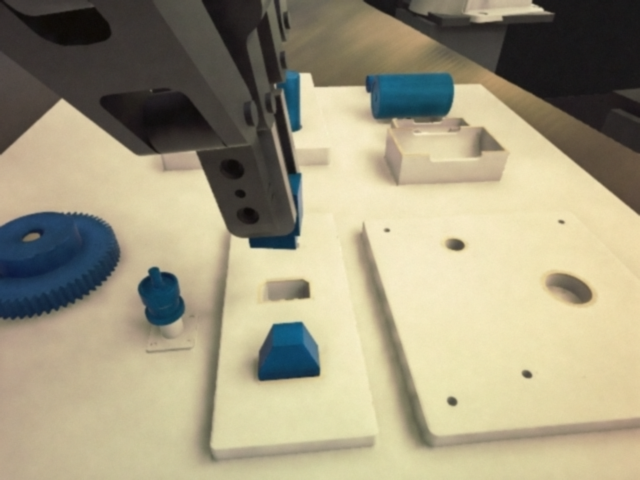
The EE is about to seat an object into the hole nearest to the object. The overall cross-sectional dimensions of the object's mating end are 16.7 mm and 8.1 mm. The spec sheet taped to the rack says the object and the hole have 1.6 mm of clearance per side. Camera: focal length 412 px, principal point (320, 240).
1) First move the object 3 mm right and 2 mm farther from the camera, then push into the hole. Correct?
Not yet. Tilt the object's rear end 4° farther from the camera, pivoting on its lower end. Turn it 10° counterclockwise, as seen from its rear end. Then make that move, and guide it straight in.

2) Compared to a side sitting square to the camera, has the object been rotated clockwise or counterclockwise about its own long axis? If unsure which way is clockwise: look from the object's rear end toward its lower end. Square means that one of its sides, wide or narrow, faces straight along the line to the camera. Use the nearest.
clockwise

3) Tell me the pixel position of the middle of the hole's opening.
(285, 289)

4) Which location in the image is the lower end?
(274, 241)

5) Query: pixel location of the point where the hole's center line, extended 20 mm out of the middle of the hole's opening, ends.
(283, 252)

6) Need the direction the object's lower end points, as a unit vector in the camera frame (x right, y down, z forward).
[0.01, 0.73, 0.68]

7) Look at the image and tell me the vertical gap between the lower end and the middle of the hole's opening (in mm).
27 mm

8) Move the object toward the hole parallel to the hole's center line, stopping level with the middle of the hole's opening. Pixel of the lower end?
(278, 293)

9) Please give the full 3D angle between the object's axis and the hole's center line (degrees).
4°
